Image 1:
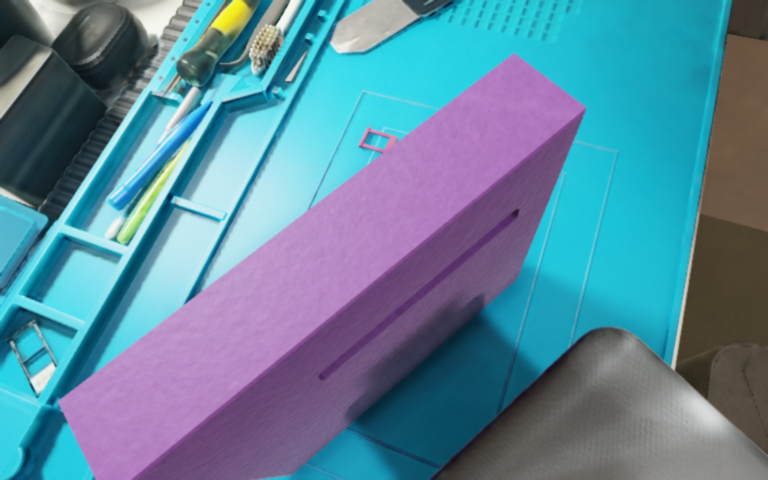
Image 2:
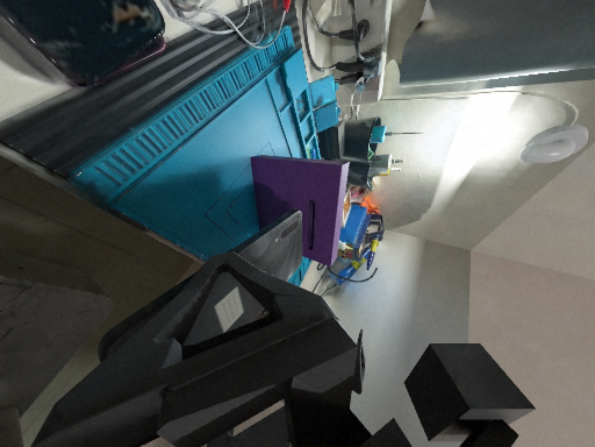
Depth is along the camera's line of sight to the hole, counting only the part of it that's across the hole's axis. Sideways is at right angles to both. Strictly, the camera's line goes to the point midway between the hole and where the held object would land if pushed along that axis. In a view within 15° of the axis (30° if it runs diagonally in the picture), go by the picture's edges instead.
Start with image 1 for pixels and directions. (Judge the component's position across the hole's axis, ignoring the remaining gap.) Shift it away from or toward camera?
Away

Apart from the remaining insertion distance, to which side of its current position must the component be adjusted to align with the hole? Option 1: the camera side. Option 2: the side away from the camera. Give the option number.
2

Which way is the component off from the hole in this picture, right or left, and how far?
Left, 5.4 mm

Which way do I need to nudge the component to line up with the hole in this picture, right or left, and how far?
Right, 5.4 mm

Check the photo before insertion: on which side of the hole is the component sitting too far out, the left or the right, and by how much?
The left, 5.4 mm
